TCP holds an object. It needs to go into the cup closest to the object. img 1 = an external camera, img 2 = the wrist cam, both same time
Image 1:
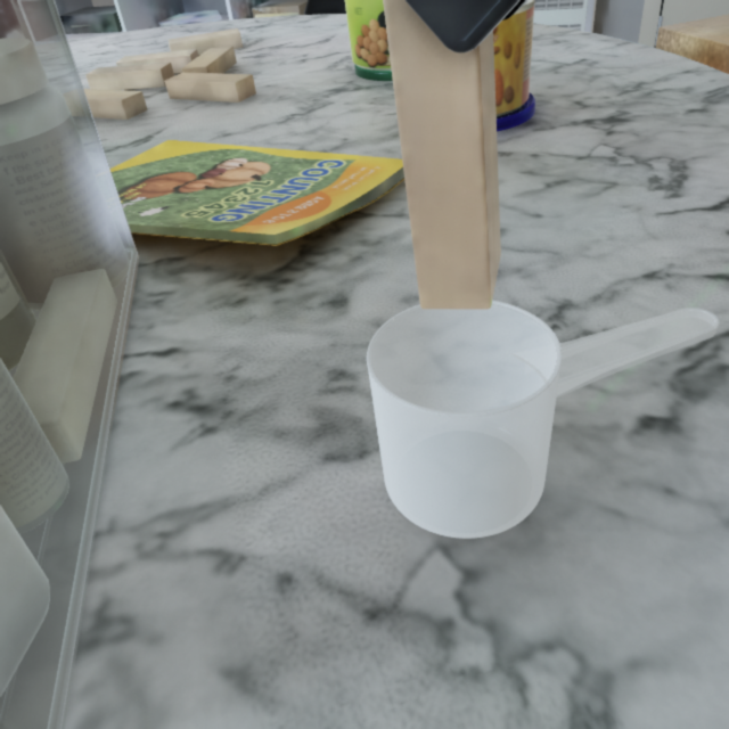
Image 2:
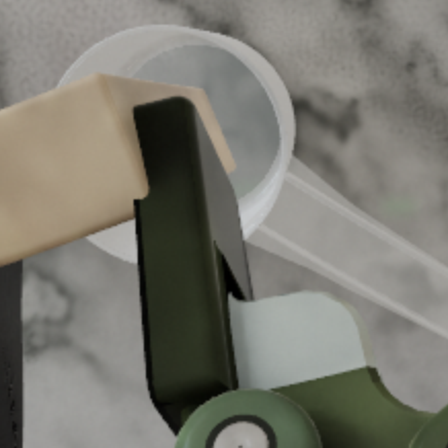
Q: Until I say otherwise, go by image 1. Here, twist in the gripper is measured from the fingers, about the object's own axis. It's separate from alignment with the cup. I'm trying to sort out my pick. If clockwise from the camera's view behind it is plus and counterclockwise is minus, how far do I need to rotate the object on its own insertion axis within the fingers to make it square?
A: 8°
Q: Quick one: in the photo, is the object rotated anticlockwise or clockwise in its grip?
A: It's rotated anticlockwise in its grip.
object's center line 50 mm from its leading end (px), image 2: (80,170)
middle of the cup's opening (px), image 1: (461,349)
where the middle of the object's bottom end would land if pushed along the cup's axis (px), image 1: (463,344)
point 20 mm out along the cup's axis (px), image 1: (461,278)
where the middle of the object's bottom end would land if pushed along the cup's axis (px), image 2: (171,144)
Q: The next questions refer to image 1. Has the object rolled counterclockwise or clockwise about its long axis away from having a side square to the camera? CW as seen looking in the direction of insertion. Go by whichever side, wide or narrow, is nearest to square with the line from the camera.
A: clockwise
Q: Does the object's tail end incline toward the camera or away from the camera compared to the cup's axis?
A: away
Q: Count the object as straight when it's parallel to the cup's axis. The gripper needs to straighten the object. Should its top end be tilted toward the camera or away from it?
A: toward
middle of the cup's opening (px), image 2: (162,147)
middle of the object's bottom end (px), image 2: (153,154)
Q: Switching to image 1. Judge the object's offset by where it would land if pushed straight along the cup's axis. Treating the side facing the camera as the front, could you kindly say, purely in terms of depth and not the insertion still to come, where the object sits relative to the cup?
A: Behind it
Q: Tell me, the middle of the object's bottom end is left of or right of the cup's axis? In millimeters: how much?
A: right, 0.3 mm
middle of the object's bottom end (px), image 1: (462,281)
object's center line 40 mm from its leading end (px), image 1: (449,101)
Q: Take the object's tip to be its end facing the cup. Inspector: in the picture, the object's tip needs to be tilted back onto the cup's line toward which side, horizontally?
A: Left
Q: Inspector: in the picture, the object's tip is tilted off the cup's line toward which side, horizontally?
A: Right
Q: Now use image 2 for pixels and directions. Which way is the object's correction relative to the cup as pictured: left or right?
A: Left
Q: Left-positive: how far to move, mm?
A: 1.8 mm
